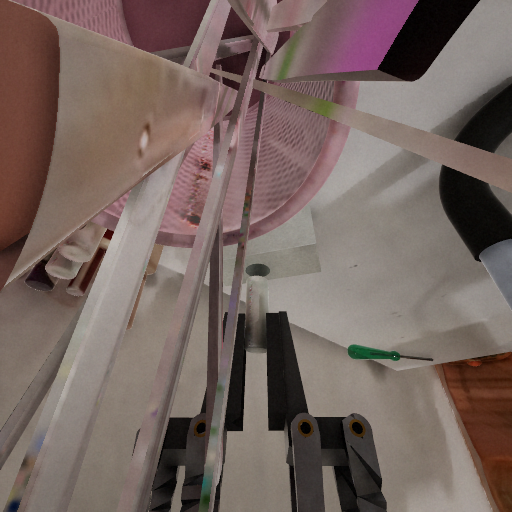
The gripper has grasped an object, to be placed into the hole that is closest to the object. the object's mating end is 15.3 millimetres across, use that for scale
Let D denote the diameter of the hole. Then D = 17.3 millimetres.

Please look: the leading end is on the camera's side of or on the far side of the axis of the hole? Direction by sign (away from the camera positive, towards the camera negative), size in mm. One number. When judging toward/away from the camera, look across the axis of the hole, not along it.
-0.2
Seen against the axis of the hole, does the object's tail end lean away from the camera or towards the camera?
away
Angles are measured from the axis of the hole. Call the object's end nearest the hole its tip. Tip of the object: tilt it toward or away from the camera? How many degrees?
Away, 2°
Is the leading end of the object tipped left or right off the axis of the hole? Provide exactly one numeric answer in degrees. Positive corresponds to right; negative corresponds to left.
0
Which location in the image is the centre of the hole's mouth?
[257, 270]
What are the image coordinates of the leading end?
[257, 279]
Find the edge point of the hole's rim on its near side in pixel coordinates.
[257, 263]
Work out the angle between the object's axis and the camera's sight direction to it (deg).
60 degrees
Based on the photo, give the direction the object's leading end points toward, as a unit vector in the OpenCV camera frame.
[0.02, -0.81, 0.58]
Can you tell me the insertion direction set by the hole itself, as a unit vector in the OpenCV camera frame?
[0.01, -0.79, 0.61]
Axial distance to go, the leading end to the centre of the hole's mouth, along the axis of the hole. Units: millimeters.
7.5 mm
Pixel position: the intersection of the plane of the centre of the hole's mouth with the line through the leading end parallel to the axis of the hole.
[257, 270]
